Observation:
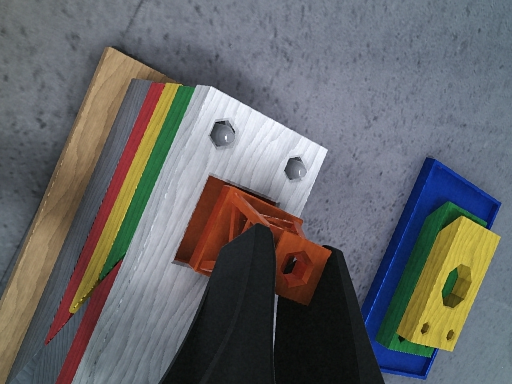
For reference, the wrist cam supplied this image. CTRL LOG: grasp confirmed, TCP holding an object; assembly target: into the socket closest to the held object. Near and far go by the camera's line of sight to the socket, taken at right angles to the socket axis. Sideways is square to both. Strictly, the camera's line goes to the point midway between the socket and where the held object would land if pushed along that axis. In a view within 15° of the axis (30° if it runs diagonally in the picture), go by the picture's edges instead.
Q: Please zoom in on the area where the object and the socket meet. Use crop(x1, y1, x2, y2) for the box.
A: crop(110, 90, 390, 370)
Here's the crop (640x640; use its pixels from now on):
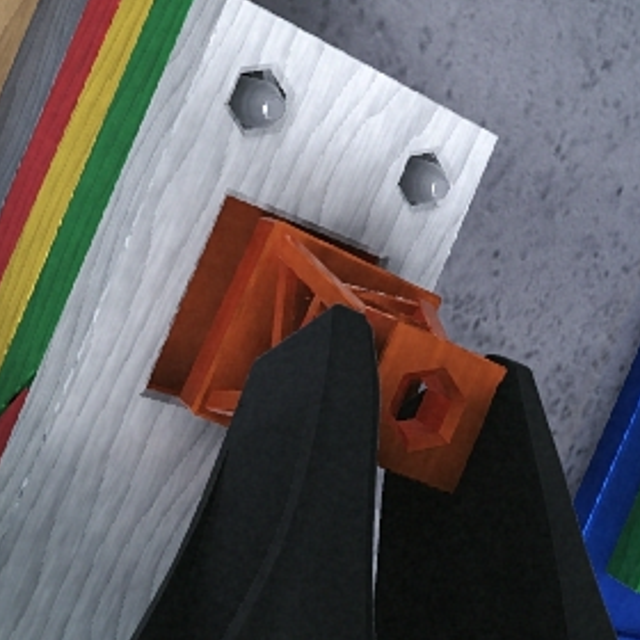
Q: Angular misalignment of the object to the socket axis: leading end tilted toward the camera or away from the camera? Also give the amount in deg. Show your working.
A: Leading end at (303, 343)
30 mm back along its center line: (387, 388)
If it were straight, that would be at (419, 414)
The difference has a component of 37.3 px toward the camera
At about 5.71 px/mm, that's 37.3 / 5.71 = 6.5 mm
Its rear end leans asin(6.5 / 30) = 13° that way, so its leading end points away from the camera
Final answer: Away, 13°
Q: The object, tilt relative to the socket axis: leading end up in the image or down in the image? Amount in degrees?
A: Down, 1°
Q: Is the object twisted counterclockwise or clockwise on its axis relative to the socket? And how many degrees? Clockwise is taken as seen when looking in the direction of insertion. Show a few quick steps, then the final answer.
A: Across its leading end, its midline runs from (263, 433) to (342, 253)
Matched to the socket, that would run from (267, 435) to (338, 251)
So it's rolled about 3° clockwise
Final answer: Clockwise, 3°
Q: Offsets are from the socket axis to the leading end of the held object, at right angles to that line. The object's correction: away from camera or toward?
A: Toward the camera.
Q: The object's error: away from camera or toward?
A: Away from the camera.
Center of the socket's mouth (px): (272, 321)
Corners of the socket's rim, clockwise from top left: (228, 191), (387, 257), (311, 438), (143, 393)
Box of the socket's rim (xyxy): [143, 191, 387, 438]
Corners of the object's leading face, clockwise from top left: (259, 214), (420, 290), (344, 464), (176, 399)
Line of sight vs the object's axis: 24°
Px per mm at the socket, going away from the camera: 5.3
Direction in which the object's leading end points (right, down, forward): [-0.39, -0.10, 0.92]
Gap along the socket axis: 4.1 mm
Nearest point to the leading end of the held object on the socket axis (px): (285, 329)
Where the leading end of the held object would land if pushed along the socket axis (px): (289, 335)
